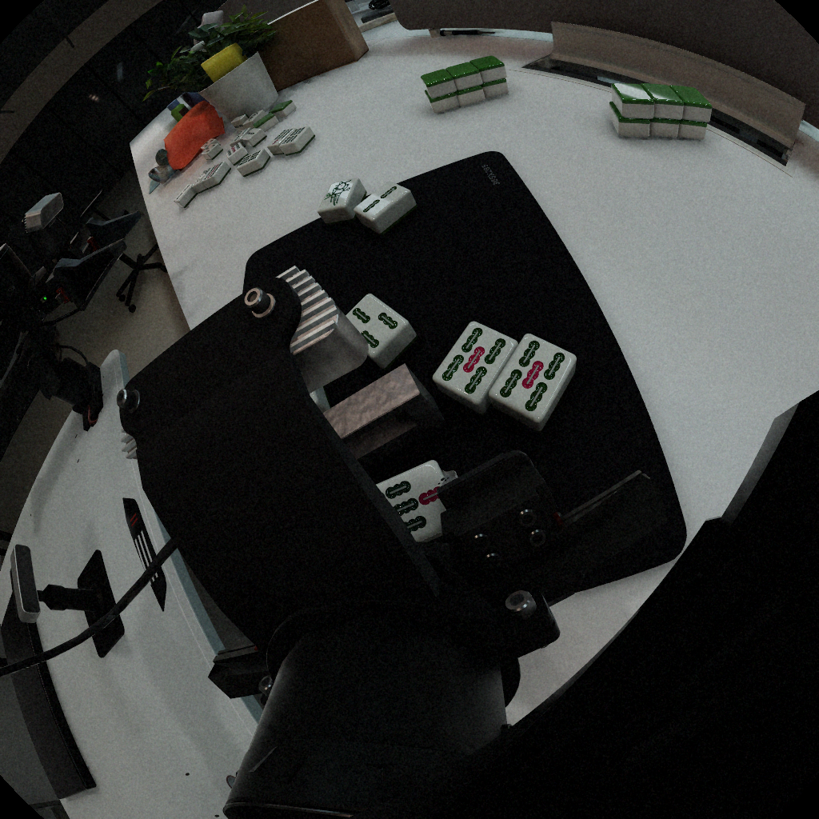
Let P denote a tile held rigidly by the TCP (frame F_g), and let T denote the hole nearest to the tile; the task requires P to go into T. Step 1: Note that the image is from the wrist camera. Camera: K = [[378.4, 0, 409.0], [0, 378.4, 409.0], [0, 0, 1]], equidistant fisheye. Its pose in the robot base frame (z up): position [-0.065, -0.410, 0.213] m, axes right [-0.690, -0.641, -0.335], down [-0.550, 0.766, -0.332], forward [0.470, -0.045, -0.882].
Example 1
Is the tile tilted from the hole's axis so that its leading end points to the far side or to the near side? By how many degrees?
near side, 1°
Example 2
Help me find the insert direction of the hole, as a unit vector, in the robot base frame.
[0.92, -0.39, 0.00]
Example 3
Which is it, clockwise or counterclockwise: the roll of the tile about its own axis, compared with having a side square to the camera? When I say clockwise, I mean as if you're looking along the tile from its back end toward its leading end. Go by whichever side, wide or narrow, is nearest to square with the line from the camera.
counterclockwise
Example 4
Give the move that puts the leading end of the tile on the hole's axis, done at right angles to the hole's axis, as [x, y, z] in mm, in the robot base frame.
[0.8, 1.9, -5.1]
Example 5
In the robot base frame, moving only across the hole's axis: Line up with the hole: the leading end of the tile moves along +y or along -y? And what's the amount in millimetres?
+y, 2 mm
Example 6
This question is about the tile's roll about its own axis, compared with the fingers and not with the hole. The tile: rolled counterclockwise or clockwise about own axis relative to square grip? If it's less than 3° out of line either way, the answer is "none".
clockwise
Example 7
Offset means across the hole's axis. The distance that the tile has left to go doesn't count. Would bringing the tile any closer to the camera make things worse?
Yes
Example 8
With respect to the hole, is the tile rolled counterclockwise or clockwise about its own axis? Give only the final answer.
clockwise
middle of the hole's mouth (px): (376, 438)
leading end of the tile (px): (395, 481)
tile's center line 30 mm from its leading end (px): (419, 536)
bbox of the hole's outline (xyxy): [331, 410, 419, 461]
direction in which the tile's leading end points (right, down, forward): [-0.38, -0.81, 0.44]
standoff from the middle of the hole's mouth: 29 mm
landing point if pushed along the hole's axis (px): (375, 433)
